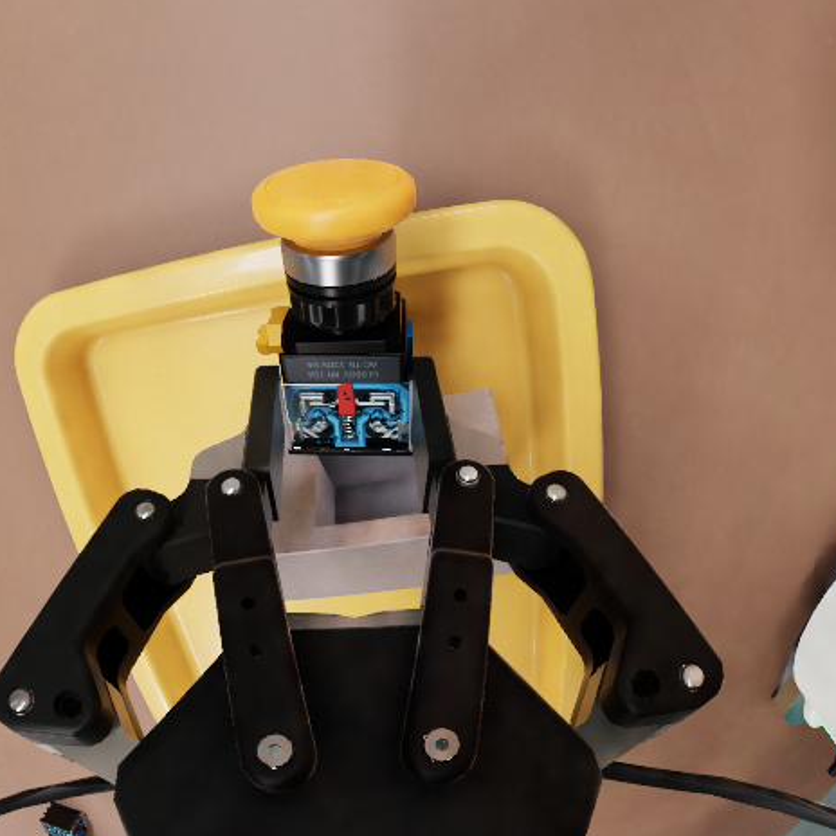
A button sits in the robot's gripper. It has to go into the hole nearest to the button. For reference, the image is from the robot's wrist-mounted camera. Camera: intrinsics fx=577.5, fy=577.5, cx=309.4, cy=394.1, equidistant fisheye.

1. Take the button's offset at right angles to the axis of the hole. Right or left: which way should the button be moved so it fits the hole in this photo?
left

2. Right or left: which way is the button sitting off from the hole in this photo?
right

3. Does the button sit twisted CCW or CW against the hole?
It sits twisted 4.6° CW.

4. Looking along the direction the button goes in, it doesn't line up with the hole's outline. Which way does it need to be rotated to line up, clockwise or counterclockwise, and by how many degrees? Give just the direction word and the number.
counterclockwise 4.6

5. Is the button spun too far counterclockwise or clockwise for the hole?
Clockwise

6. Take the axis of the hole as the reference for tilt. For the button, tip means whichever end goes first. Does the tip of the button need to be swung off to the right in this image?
Yes.

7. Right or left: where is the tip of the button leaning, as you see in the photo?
left

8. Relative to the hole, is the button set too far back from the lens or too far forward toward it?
Too far back from the lens, 3 mm.

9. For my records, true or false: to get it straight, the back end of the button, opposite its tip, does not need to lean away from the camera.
True

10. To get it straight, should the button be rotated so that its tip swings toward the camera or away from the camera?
Away from the camera

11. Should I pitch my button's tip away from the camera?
Yes.

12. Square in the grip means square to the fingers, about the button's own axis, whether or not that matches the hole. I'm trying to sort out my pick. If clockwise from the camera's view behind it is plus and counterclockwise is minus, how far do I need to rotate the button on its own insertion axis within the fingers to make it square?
-6.5°

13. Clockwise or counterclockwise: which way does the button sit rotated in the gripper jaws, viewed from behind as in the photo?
Clockwise
